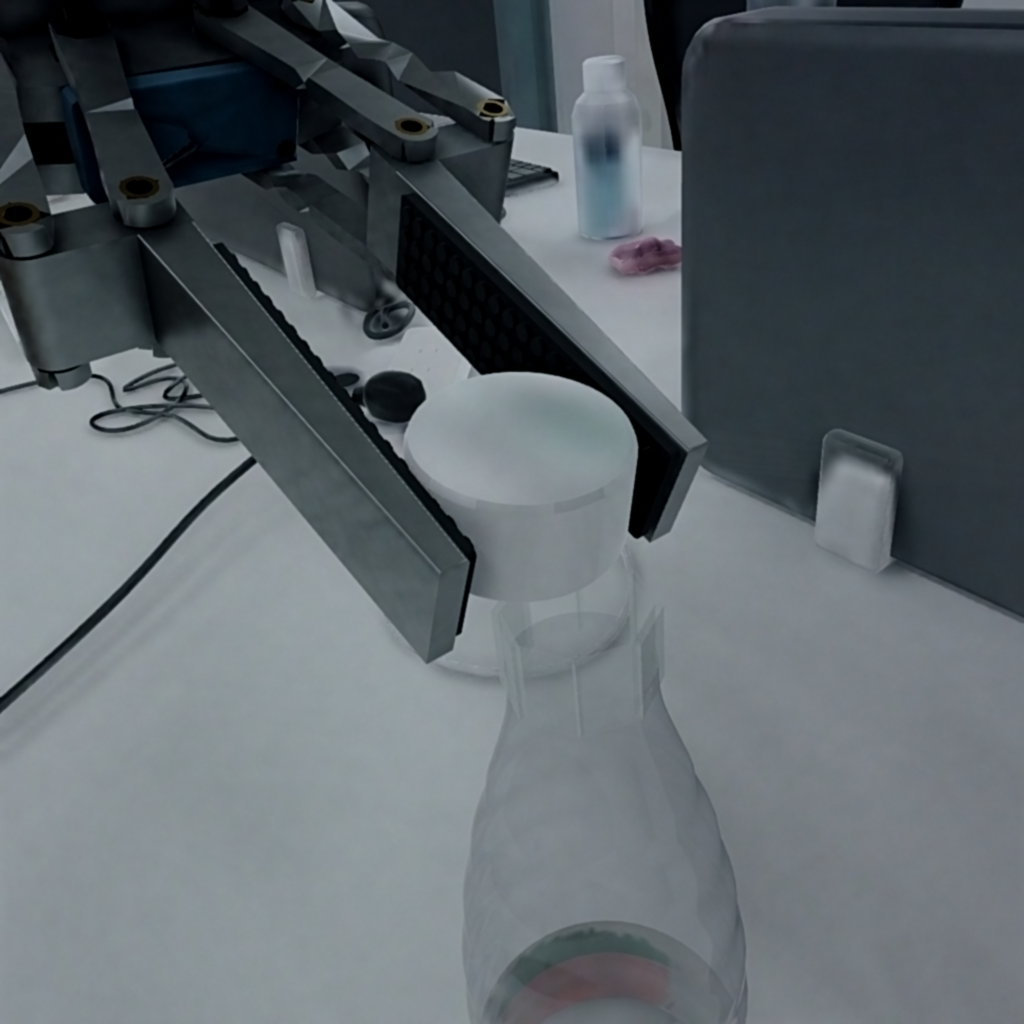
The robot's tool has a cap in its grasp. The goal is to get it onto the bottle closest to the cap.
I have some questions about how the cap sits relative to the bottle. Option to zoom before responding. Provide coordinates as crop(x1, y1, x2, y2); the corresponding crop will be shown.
crop(370, 310, 850, 790)
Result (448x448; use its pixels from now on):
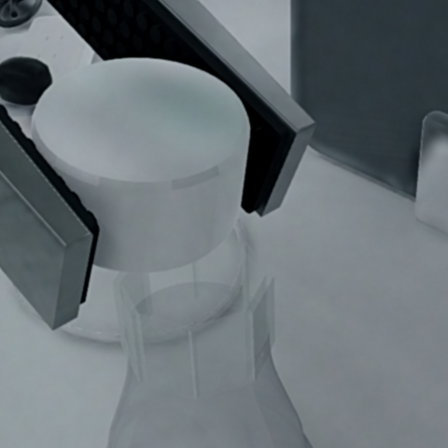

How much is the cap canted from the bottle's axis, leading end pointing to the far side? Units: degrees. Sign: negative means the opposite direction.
8

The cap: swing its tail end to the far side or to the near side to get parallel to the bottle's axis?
far side

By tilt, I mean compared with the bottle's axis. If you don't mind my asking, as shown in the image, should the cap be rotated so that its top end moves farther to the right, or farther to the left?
Its top end should move 7° farther to the left.

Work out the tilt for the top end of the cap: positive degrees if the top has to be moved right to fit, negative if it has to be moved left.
-7°

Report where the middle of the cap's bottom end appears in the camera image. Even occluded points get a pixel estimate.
(138,205)

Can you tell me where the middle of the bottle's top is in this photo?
(192,277)

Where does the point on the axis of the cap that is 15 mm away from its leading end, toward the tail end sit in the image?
(140,132)

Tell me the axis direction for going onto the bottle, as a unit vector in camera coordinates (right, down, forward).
[0.10, 0.84, 0.54]

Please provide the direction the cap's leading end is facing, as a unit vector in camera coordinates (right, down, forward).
[-0.02, 0.76, 0.65]

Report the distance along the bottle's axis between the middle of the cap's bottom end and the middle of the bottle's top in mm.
16 mm

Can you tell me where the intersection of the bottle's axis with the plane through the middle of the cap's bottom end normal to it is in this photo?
(186,201)

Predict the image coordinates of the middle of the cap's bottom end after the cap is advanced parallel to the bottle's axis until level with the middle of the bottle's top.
(146,281)
